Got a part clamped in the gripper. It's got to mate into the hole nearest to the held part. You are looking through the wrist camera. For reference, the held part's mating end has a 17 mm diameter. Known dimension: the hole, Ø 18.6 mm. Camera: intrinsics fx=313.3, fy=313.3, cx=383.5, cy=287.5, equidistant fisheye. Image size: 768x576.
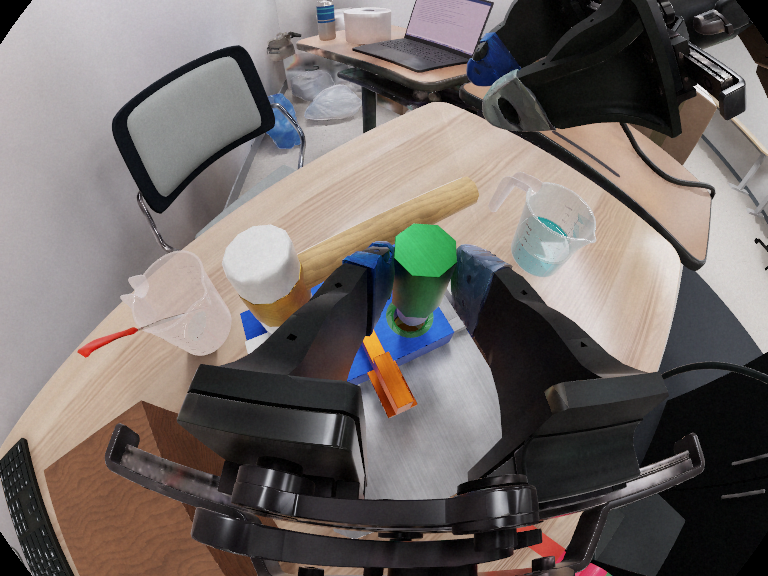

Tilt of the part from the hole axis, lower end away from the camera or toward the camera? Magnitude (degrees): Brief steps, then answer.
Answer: If it were straight, the part would be seen about 27° from end-on
It's seen about 21° from end-on
Its back end leans 27 - 21 = 6° toward the camera, so its lower end points away from the camera
Final answer: Away, 6°
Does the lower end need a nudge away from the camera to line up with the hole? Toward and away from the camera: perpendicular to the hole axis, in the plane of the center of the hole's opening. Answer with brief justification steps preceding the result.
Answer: Lower end at (412, 313), hole at (409, 315)
Gap along the axis ≈ 9.8 mm
Pushed straight in, it lands at (411, 321)
Its miss has a component of 5.0 px toward the camera
Scale that way ≈ 1.6 px/mm
Offset = 5.0 / 1.6 = 3.1 mm
Final answer: Yes
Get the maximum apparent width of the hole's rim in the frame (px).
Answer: 35 px
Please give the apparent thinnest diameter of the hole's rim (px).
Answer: 31 px
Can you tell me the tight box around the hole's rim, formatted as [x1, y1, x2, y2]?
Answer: [392, 300, 427, 331]
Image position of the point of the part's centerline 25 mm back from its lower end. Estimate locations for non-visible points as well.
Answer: (416, 294)
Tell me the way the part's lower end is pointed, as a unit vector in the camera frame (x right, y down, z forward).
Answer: [0.01, 0.43, 0.90]
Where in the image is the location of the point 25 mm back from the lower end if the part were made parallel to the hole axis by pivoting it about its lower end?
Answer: (416, 289)
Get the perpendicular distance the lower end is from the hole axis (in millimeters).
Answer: 3.3 mm
